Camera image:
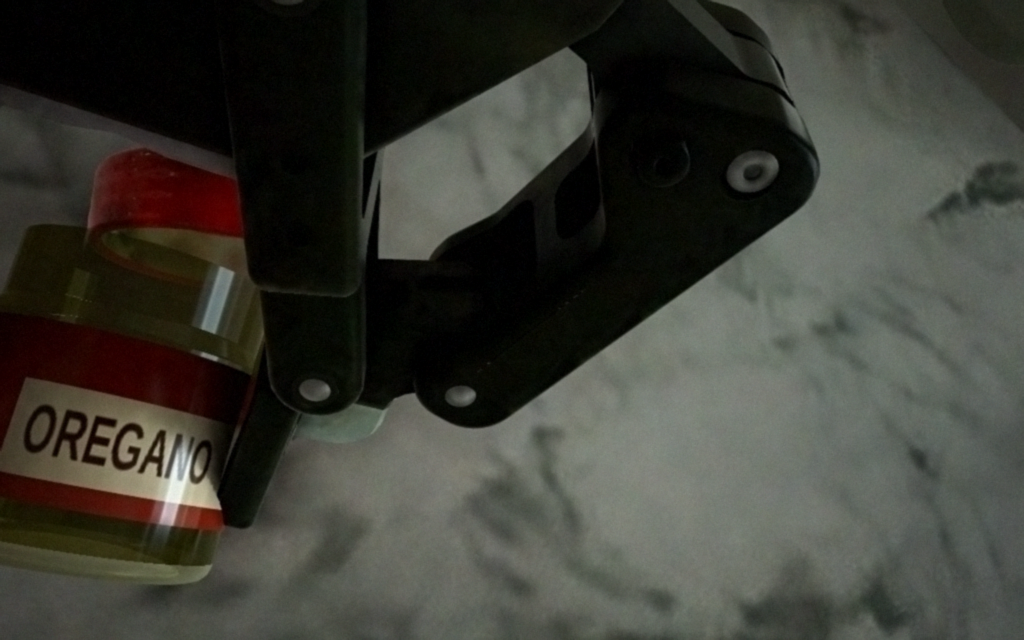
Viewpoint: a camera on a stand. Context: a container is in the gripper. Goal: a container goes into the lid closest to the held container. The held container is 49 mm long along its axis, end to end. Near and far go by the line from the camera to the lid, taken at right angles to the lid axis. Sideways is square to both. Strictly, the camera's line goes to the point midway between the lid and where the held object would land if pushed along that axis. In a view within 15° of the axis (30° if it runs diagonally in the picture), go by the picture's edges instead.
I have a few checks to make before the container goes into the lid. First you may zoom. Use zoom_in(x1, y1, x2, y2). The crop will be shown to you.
zoom_in(0, 70, 570, 640)
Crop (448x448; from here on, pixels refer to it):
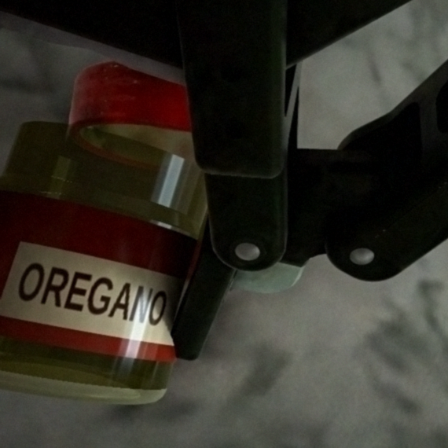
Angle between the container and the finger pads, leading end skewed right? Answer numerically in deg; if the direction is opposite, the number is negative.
-1
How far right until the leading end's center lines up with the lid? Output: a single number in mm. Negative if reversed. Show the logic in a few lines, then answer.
Leading end at [120, 157], lid at [173, 153]
Gap along the axis ≈ 3.3 mm
Pushed straight in, it lands at [123, 143]
Its miss has a component of 51.0 px left
Scale that way ≈ 4.82 px/mm
Offset = 51.0 / 4.82 = 10.6 mm
Answer: 10.6
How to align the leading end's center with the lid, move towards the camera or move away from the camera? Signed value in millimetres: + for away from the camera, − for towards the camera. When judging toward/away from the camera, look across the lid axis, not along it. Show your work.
Leading end at [120, 157], lid at [173, 153]
Gap along the axis ≈ 3.3 mm
Pushed straight in, it lands at [123, 143]
Its miss has a component of 1.3 px towards the camera
Scale that way ≈ 1.09 px/mm
Offset = 1.3 / 1.09 = 1.2 mm
Answer: 1.2
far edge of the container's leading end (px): [120, 175]
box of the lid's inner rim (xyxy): [74, 123, 264, 176]
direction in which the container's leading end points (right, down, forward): [0.18, -0.95, 0.25]
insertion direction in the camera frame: [0.07, -0.97, 0.22]
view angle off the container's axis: 78°
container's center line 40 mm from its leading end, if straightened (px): [87, 345]
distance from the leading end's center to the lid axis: 10.6 mm
